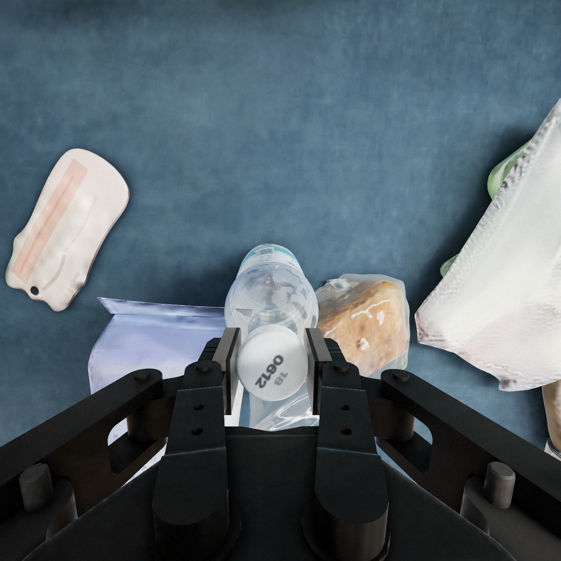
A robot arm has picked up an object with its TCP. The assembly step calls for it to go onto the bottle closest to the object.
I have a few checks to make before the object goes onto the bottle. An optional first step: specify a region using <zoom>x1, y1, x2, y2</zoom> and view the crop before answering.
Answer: <zoom>220, 270, 330, 380</zoom>
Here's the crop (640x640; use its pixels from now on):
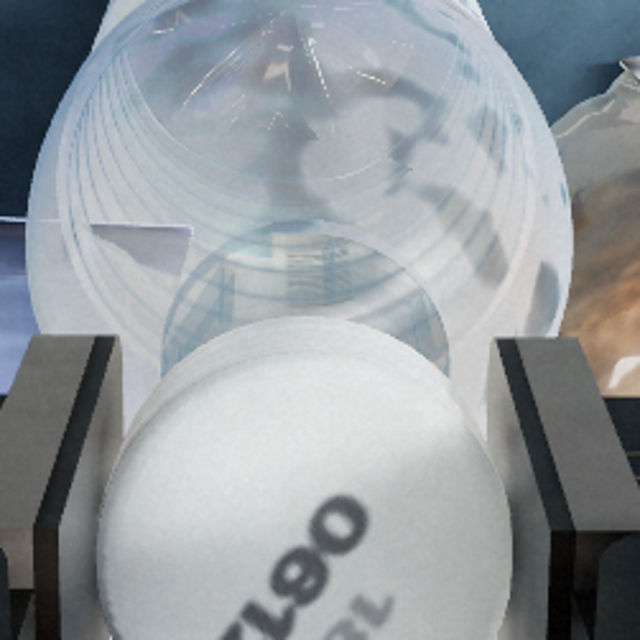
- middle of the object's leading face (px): (304, 501)
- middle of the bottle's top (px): (307, 431)
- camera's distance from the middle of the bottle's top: 16.1 cm
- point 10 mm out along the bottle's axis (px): (310, 486)
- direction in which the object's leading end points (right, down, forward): [-0.03, -0.05, 1.00]
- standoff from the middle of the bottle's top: 5.7 mm
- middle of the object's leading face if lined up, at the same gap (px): (309, 462)
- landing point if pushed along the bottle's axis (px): (303, 468)

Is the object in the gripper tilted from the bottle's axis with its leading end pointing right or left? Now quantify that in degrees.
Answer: 0°

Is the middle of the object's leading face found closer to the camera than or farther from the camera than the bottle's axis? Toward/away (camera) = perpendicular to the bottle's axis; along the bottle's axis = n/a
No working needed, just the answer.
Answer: farther

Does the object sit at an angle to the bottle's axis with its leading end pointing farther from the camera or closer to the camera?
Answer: farther

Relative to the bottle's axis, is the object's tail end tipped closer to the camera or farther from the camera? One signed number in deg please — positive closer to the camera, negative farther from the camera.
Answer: 12
